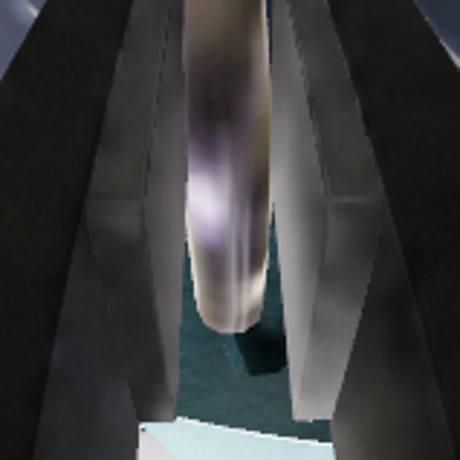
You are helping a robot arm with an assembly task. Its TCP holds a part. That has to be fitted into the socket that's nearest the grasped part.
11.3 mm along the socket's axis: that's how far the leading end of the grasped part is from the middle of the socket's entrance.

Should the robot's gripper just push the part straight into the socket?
Not yet. Swing the part's back end 9.2 deg to the left, pivoting on its leading end. Move the part 3 mm to the right and 3 mm toward the viewer. Then guide it straight in.
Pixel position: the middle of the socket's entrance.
(262,342)
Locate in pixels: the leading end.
(230,306)
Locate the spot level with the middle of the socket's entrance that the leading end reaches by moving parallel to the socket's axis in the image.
(241,334)
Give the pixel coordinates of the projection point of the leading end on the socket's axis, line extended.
(252,314)
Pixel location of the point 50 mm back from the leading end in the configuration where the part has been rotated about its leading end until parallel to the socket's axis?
(150,83)
